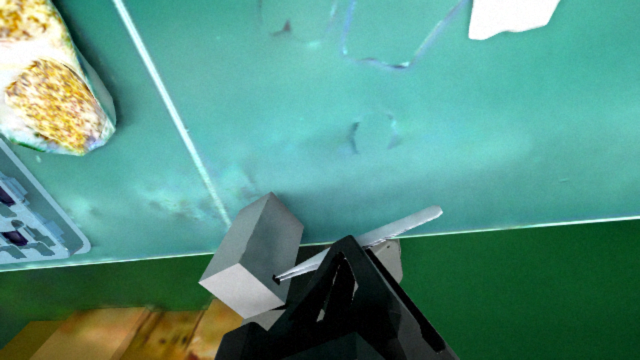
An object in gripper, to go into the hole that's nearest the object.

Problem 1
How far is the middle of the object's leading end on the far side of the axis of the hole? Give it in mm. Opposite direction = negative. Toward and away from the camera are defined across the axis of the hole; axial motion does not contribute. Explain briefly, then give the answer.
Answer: Leading end at x=277, y=279, hole at x=276, y=279
Gap along the axis ≈ 3.0 mm
Pushed straight in, it lands at x=274, y=280
Its miss has a component of 1.8 px to the near side
Scale that way ≈ 0.95 px/mm
Offset = 1.8 / 0.95 = 1.9 mm
Final answer: -1.9
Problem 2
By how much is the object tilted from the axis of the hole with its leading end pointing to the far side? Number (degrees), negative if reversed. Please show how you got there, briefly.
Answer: If it were straight, the object would be seen about 51° from end-on
It's seen about 52° from end-on
Its back end leans 52 - 51 = 1° to the far side, so its leading end points to the near side
Final answer: -1
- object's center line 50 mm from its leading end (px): x=338, y=252
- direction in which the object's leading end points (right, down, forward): [-0.81, 0.46, 0.37]
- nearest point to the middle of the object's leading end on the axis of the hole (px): x=279, y=278
